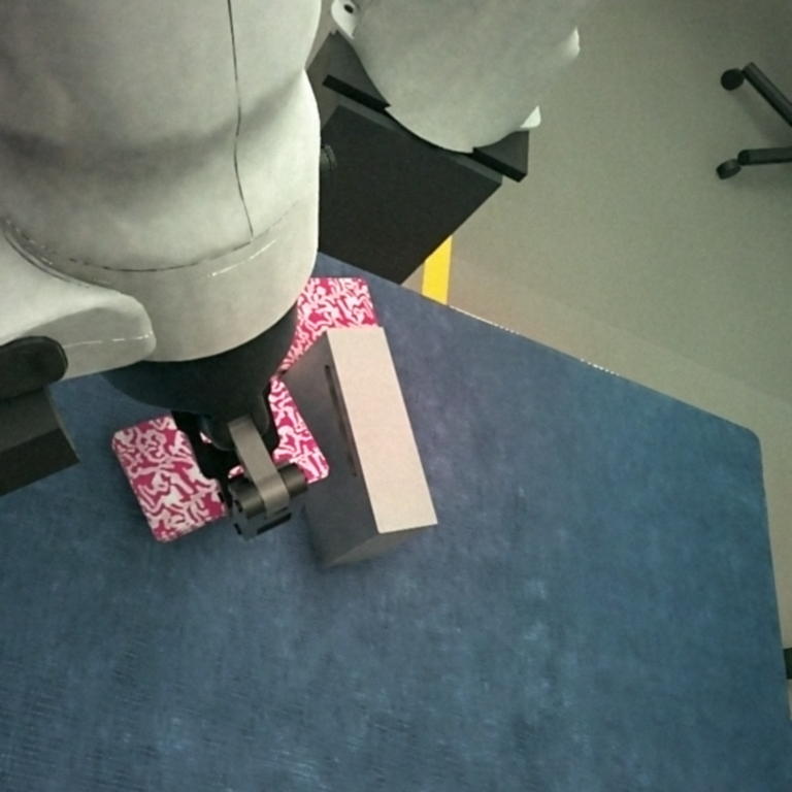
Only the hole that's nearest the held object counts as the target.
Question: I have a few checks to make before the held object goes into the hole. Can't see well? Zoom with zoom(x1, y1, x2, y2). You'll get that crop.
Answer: zoom(20, 170, 420, 570)
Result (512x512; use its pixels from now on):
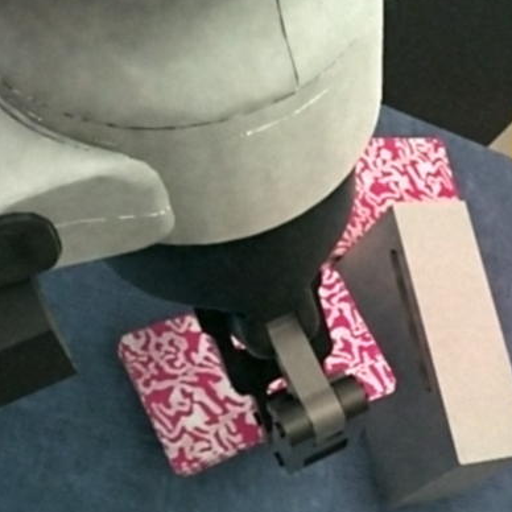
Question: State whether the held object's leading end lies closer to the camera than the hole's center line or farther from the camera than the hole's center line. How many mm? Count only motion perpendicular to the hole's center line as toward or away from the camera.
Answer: farther, 7.7 mm
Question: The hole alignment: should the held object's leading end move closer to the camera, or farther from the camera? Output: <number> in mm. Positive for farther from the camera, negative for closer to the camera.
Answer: -7.7
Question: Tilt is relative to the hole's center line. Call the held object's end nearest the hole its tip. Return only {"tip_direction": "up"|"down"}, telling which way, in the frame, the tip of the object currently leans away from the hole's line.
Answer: {"tip_direction": "up"}
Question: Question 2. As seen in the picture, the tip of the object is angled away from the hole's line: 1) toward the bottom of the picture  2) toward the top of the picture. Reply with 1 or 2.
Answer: 2
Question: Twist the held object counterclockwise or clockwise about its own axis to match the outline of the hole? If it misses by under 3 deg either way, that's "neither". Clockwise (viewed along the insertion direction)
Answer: clockwise
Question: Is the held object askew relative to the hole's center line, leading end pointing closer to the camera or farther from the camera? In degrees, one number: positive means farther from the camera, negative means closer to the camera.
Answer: -7
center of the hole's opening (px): (410, 319)
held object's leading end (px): (364, 325)
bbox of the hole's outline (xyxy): [390, 250, 431, 392]
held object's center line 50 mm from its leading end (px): (245, 370)
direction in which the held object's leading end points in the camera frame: [0.84, -0.33, 0.42]
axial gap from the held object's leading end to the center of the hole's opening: 16.2 mm
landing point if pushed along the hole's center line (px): (400, 322)
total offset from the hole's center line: 7.7 mm
